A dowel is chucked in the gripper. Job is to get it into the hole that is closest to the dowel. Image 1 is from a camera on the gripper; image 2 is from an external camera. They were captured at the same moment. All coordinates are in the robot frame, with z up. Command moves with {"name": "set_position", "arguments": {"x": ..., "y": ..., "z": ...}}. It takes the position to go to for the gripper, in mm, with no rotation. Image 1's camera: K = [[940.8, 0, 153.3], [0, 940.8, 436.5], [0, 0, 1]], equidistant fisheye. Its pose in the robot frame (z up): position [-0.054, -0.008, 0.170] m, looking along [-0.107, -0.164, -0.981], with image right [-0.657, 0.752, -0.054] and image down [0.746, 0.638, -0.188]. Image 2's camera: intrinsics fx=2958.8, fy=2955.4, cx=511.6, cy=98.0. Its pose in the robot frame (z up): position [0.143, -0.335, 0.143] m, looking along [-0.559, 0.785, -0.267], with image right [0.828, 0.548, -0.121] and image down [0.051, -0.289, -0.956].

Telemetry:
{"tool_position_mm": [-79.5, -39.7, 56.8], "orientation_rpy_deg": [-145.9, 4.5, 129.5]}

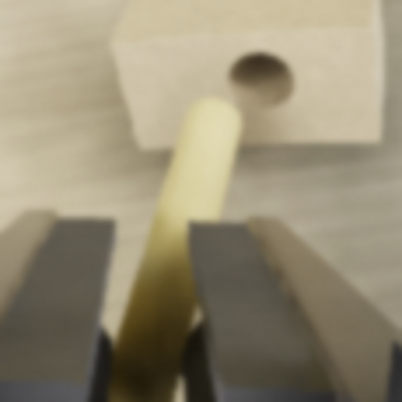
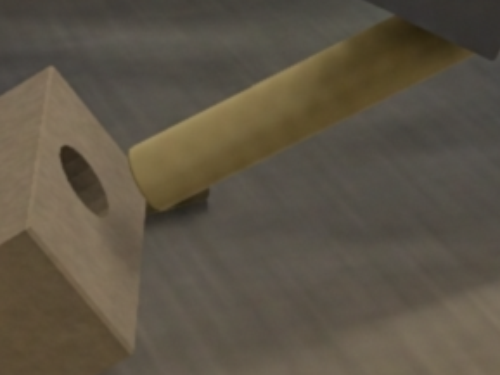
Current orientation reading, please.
[-145.9, 4.5, 129.5]
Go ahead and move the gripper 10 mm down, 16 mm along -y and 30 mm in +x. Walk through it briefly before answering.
Now at [-79.5, -39.7, 56.8]
Move by [30.0, -16.0, -10.0]
x: -79.5 + 30.0 = -49.5
y: -39.7 - 16.0 = -55.7
z: 56.8 - 10.0 = 46.8
=> {"name": "set_position", "arguments": {"x": -49.5, "y": -55.7, "z": 46.8}}
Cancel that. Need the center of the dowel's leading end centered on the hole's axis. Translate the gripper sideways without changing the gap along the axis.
{"name": "set_position", "arguments": {"x": -83.7, "y": -34.8, "z": 59.5}}
